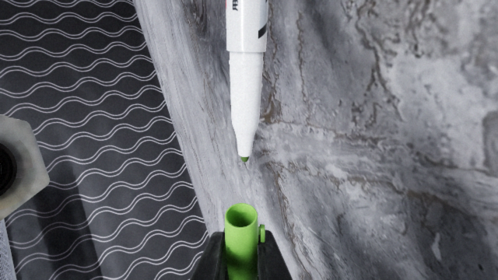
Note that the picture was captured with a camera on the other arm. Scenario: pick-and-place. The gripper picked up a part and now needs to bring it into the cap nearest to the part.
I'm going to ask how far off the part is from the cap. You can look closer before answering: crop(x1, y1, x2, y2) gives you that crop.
crop(140, 40, 360, 260)
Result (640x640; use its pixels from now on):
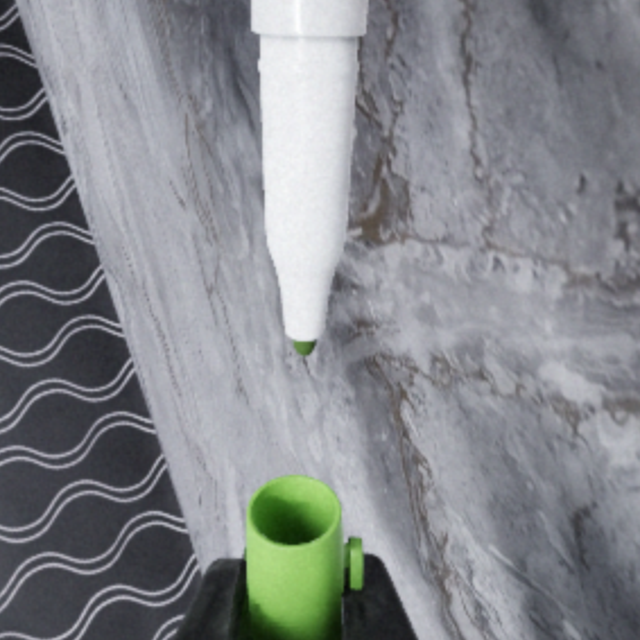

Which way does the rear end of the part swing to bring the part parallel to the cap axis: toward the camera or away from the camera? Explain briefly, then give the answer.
If it were straight, the part would be seen about 53° from end-on
It's seen about 61° from end-on
Its rear end leans 61 - 53 = 8° away from the camera, so its leading end points toward the camera
Answer: Toward

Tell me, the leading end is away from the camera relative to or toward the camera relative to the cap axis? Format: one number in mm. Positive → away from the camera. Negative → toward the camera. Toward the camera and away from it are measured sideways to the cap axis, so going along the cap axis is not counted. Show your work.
Leading end at [304, 355], cap at [293, 509]
Gap along the axis ≈ 18.5 mm
Pushed straight in, it lands at [306, 479]
Its miss has a component of 30.1 px away from the camera
Scale that way ≈ 6.55 px/mm
Offset = 30.1 / 6.55 = 4.6 mm
Answer: 4.6

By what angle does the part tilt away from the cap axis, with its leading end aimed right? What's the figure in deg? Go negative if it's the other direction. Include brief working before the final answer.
Leading end at [304, 355]
30 mm back along its center line: [308, 61]
If it were straight, that would be at [299, 69]
The difference has a component of 10.3 px right
At about 11.54 px/mm, that's 10.3 / 11.54 = 0.9 mm
Its rear end leans asin(0.9 / 30) = 2° that way, so its leading end points left
Answer: -2
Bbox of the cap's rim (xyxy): [252, 478, 335, 543]
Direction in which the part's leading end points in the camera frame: [-0.02, 0.91, 0.41]
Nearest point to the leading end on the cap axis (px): [290, 383]
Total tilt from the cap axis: 8°
